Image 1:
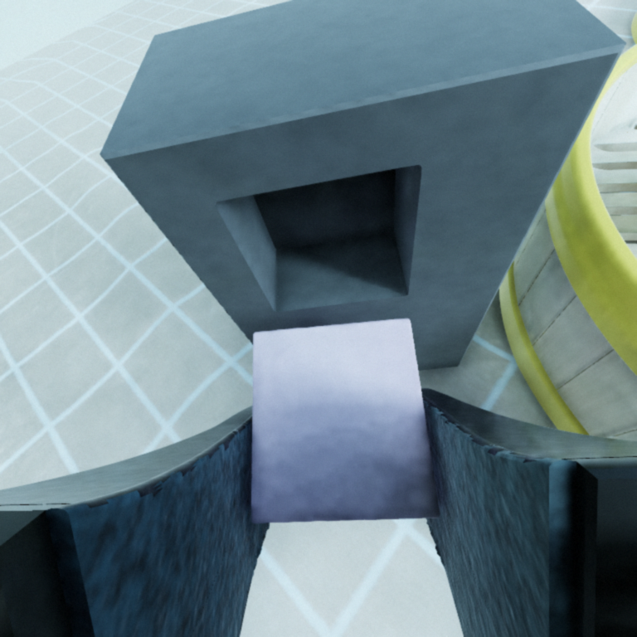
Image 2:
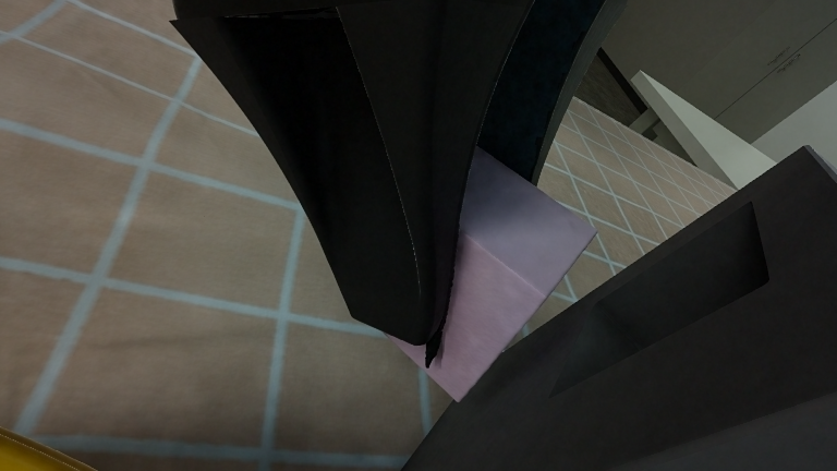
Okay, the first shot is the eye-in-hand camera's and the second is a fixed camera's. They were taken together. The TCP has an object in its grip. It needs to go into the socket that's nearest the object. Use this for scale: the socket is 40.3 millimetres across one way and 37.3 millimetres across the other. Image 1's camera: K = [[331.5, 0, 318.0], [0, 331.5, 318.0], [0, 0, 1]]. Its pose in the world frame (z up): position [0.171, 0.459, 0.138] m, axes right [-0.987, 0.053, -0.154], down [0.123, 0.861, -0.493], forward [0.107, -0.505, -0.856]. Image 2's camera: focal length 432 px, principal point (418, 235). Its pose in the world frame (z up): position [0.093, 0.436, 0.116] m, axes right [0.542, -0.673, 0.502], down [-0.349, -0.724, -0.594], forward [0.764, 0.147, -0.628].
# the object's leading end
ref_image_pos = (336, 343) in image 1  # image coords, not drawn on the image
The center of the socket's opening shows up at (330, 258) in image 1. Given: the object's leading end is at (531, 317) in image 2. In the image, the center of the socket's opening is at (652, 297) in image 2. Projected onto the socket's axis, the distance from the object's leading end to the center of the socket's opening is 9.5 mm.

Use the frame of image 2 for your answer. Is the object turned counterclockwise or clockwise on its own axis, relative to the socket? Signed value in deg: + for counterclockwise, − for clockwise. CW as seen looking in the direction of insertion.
-2
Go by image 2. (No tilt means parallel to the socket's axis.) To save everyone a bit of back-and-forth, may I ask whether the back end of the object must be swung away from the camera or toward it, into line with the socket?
Toward
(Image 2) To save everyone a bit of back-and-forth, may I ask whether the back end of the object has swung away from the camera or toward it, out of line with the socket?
Away
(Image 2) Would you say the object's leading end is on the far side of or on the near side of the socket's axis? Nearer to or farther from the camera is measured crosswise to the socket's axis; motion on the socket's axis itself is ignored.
Far side
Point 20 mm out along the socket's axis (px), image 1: (337, 336)
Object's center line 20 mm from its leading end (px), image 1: (341, 418)
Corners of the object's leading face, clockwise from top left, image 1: (252, 328), (410, 313), (395, 354), (287, 362)
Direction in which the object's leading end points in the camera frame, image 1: [-0.05, -0.94, 0.34]
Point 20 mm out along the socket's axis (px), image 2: (574, 220)
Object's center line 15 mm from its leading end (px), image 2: (481, 275)
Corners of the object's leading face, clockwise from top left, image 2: (602, 231), (551, 300), (457, 405), (519, 326)
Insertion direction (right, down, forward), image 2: [0.67, 0.72, -0.15]
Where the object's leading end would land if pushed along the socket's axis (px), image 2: (561, 348)
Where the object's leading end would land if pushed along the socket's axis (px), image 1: (333, 314)
